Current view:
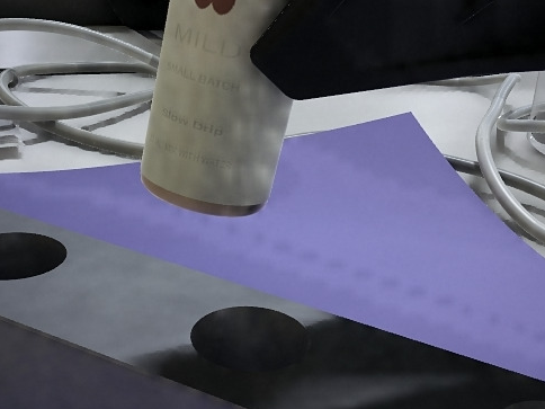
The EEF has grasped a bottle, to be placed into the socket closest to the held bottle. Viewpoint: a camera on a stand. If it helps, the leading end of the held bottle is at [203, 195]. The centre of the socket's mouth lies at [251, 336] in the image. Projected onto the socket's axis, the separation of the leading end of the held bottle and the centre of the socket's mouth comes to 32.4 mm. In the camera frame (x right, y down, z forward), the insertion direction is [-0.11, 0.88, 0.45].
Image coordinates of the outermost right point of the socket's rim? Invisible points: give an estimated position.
[310, 339]
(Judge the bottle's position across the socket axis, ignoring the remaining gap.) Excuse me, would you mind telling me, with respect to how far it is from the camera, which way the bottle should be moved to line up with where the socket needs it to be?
Farther from the camera
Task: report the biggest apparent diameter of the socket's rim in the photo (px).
120 px
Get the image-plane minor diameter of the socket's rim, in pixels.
65 px
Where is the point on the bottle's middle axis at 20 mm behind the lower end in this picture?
[225, 88]
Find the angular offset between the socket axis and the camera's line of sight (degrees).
57 degrees
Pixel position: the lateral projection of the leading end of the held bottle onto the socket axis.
[261, 193]
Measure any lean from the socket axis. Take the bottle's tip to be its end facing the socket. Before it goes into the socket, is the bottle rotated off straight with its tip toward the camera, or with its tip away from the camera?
It's rotated with its tip toward the camera.
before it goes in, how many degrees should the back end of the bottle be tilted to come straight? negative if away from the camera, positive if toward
+4°
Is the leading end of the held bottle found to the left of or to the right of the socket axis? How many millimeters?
left, 11 mm
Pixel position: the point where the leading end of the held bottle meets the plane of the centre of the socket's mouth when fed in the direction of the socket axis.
[197, 342]
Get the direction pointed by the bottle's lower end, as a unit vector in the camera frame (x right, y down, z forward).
[-0.26, 0.89, 0.37]
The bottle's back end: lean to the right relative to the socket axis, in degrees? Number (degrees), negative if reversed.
9
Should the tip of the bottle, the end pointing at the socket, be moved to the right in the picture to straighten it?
Yes
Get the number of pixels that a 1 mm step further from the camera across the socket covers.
2.6
